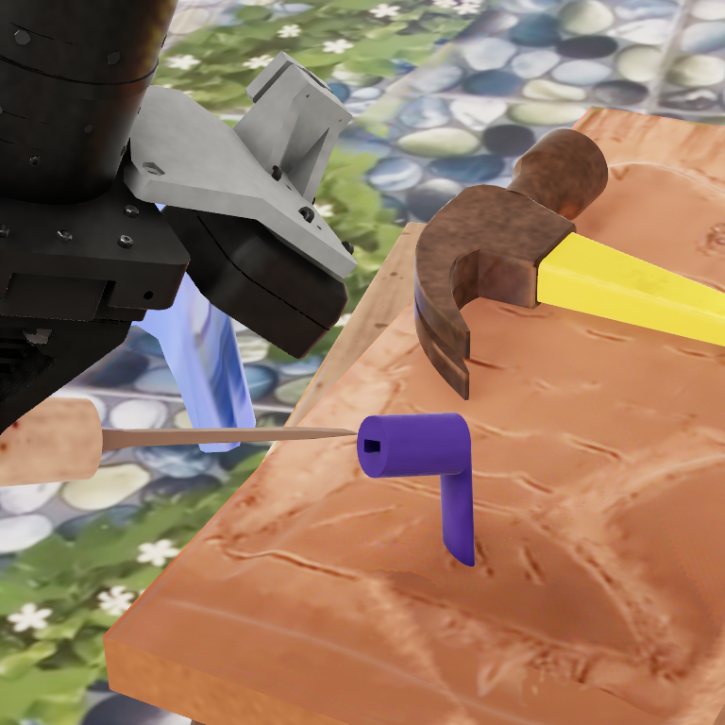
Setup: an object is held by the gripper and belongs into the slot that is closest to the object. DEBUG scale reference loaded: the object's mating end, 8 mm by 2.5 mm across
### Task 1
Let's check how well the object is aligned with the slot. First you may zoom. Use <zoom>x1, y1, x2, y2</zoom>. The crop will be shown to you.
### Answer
<zoom>260, 360, 410, 510</zoom>
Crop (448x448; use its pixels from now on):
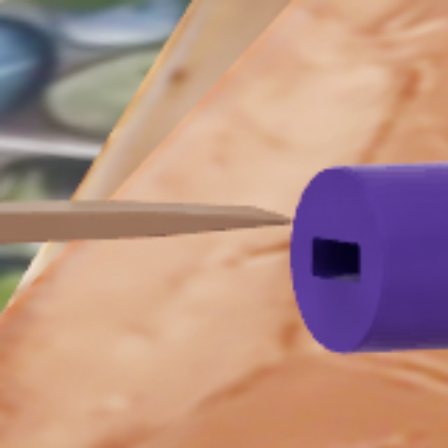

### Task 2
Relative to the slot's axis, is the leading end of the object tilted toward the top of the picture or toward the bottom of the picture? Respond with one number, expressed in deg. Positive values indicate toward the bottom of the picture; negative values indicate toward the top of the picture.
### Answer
1

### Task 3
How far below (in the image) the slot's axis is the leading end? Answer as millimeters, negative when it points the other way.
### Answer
-5

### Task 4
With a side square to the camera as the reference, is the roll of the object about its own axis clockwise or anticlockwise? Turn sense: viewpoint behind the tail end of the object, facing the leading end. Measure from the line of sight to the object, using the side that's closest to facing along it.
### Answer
clockwise

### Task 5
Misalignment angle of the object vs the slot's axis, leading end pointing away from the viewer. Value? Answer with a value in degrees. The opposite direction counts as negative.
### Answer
0
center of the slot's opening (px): (335, 260)
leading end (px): (271, 215)
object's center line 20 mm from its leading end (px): (86, 220)
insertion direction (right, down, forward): [0.87, -0.02, 0.50]
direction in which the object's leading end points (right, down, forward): [0.87, -0.01, 0.50]
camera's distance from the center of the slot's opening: 75.2 cm
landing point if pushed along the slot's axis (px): (336, 212)
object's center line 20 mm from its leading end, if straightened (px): (86, 222)
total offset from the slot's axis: 5 mm
